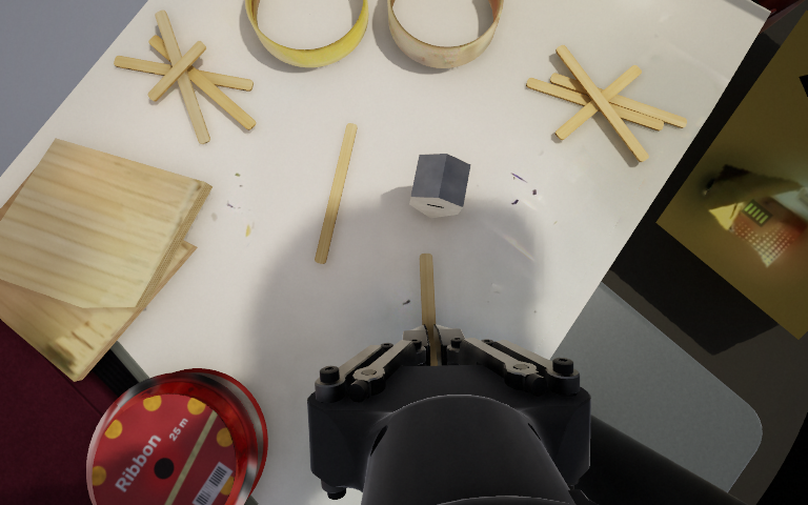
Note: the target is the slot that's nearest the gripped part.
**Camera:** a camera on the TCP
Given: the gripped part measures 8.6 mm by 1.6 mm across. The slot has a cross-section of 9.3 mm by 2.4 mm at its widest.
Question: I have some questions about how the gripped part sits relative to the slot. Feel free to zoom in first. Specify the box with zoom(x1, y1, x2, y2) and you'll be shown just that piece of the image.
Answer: zoom(380, 190, 510, 320)
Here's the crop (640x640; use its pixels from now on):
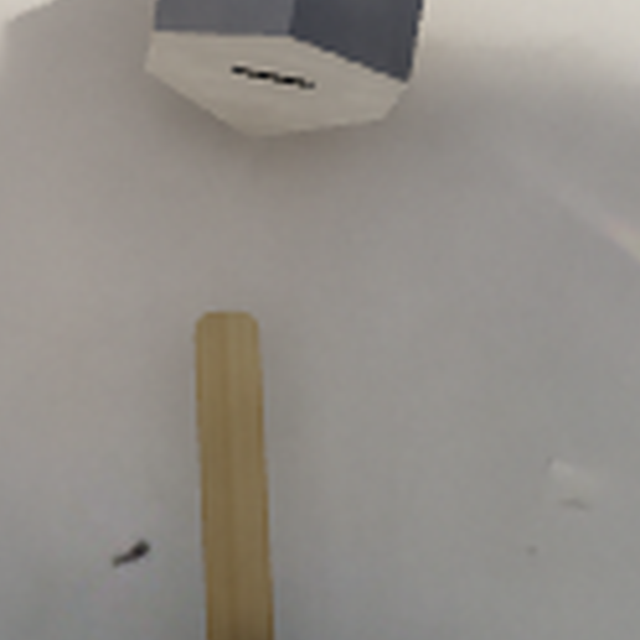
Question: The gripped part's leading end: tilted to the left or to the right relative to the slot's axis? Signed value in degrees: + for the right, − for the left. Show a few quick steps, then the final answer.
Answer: Leading end at [225, 312]
30 mm back along its center line: [236, 541]
If it were straight, that would be at [182, 536]
The difference has a component of 53.6 px to the right
At about 7.69 px/mm, that's 53.6 / 7.69 = 7.0 mm
Its back end leans asin(7.0 / 30) = 13° that way, so its leading end points to the left
Final answer: -13
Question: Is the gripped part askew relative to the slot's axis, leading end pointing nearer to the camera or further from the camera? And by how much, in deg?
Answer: Further, 1 deg
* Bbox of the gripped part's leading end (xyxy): [195, 309, 256, 314]
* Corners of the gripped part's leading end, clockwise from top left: [195, 312], [255, 309], [256, 311], [196, 314]
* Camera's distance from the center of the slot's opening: 25.2 cm
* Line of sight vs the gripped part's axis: 81 deg
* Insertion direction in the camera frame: [0.20, -0.97, 0.14]
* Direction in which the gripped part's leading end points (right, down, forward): [-0.04, -0.99, 0.17]
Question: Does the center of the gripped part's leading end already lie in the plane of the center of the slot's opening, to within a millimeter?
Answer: No
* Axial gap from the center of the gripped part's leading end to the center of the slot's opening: 33.2 mm
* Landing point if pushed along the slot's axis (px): [271, 71]
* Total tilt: 13 deg
